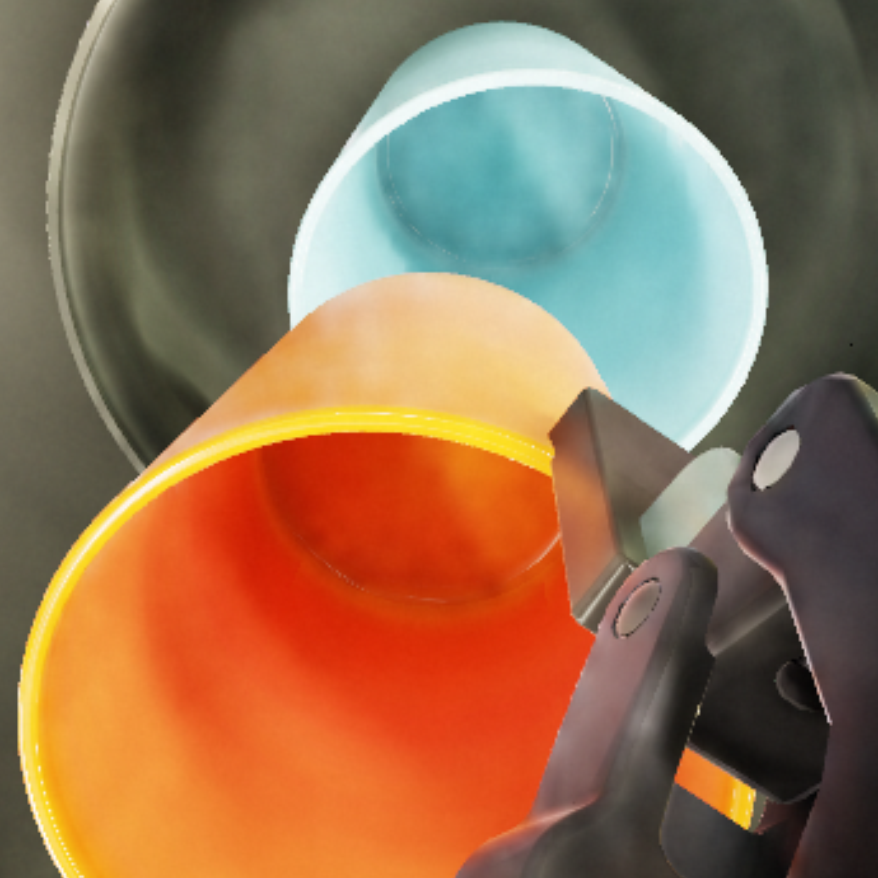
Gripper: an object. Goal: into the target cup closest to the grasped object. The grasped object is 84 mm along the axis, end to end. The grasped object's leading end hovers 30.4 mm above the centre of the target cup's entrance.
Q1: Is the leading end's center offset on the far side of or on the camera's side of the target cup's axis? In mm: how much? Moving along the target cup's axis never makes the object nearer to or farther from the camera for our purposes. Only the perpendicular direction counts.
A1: 8.6 mm to the far side
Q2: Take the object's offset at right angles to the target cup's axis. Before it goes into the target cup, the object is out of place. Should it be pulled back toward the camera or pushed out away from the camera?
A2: Pulled back
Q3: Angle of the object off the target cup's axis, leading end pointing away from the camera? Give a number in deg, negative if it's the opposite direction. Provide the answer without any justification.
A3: 4
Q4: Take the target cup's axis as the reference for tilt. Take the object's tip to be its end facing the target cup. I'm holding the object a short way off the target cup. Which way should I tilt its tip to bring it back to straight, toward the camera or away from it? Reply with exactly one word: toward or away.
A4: toward
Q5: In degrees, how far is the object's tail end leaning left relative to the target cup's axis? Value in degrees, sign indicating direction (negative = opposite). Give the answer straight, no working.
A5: 4
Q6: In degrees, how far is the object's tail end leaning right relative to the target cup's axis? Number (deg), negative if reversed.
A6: -4
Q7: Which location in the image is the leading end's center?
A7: (431, 443)
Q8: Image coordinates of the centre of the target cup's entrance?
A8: (526, 301)
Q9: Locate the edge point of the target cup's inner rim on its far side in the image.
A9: (546, 500)
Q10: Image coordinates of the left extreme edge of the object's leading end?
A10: (251, 456)
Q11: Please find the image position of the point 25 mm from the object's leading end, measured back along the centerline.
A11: (418, 515)
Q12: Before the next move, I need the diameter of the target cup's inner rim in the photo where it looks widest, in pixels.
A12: 451
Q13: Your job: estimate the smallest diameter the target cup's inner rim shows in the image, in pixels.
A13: 412
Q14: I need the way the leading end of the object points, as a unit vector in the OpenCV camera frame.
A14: [0.11, -0.27, 0.96]
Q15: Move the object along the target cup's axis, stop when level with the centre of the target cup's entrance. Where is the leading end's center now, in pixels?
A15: (427, 360)
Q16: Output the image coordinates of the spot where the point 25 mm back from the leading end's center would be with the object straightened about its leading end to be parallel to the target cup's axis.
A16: (434, 526)
